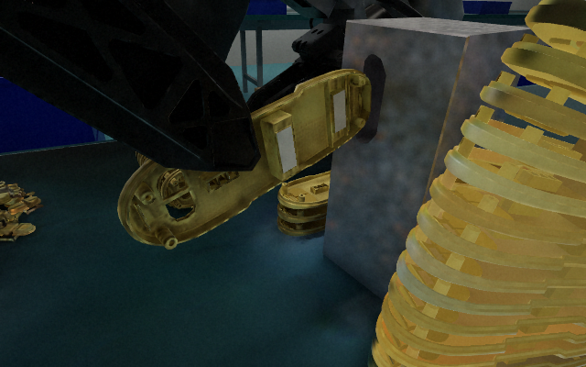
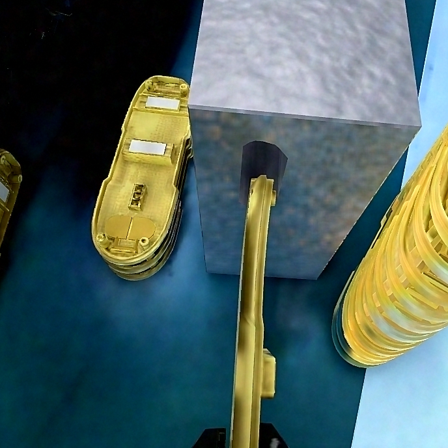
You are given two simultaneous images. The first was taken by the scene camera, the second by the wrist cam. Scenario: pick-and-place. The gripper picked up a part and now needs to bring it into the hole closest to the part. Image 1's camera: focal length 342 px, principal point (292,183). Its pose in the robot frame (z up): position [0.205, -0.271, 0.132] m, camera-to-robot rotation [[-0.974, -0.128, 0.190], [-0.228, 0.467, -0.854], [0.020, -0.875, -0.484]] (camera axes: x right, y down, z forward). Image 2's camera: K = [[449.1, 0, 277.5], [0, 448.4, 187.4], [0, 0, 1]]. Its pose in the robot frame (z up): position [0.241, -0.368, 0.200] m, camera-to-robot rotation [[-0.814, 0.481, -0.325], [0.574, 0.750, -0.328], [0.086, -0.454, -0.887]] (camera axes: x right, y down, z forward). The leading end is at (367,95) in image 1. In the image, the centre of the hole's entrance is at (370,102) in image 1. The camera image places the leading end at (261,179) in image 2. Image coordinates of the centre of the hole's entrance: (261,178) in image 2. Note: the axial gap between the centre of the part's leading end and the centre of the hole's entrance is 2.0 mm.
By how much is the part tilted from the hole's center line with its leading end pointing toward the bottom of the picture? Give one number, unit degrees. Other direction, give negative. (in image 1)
-11.5
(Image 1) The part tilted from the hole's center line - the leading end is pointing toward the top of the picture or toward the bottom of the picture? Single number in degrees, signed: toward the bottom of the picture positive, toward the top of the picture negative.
-11.5
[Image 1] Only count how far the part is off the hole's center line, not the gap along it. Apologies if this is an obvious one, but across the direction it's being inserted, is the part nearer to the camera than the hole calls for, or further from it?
nearer
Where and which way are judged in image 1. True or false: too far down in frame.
False
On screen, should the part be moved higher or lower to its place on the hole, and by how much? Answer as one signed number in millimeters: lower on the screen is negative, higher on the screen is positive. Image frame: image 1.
-3 mm
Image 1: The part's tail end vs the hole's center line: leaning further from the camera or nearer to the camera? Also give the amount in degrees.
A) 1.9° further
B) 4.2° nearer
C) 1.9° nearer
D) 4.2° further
D
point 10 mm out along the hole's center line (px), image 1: (353,106)
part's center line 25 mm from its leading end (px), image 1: (323,120)
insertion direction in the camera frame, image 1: [0.77, -0.29, 0.57]
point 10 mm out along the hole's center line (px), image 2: (259,212)
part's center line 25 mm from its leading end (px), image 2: (256,277)
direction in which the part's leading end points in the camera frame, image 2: [0.04, -0.96, 0.26]
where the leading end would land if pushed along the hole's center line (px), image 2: (261,173)
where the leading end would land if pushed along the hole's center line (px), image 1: (370,94)
